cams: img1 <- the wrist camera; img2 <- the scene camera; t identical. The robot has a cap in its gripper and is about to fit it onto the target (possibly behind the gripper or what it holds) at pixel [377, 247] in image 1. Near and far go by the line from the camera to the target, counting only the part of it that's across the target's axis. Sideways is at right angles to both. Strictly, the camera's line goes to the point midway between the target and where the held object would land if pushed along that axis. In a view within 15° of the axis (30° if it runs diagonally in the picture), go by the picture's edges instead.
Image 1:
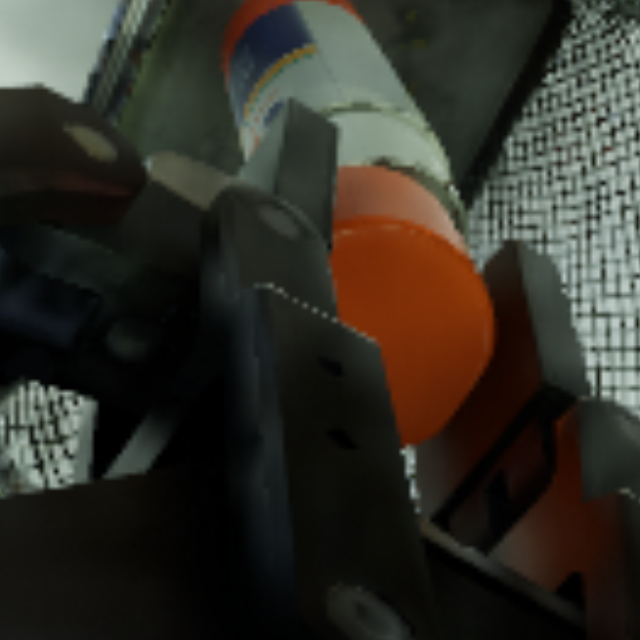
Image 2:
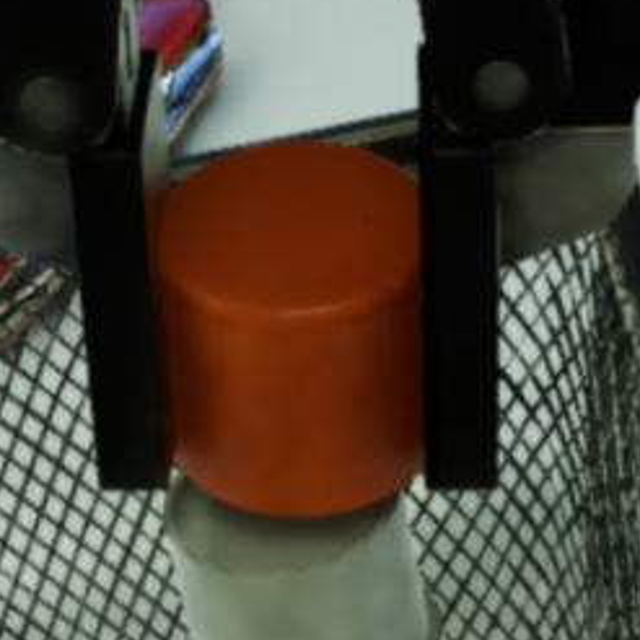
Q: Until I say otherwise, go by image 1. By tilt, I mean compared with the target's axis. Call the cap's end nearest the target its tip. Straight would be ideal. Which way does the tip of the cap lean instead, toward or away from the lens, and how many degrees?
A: Away from the lens, 7°
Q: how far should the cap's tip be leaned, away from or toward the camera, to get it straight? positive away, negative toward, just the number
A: -7°
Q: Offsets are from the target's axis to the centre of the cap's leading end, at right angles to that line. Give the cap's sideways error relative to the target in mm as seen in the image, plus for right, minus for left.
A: -4 mm
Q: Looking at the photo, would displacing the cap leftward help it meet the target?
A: No
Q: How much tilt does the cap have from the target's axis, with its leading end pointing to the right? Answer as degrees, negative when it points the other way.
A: 1
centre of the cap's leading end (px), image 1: [351, 273]
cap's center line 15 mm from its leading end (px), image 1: [361, 311]
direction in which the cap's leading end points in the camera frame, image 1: [0.01, -0.31, 0.95]
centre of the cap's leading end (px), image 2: [305, 421]
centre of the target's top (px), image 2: [281, 496]
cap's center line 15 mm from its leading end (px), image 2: [297, 305]
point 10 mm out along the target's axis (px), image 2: [264, 419]
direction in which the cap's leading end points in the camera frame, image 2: [0.12, 0.74, 0.66]
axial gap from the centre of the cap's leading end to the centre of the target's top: 7 mm
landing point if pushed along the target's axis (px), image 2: [315, 475]
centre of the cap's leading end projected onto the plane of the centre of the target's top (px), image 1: [343, 252]
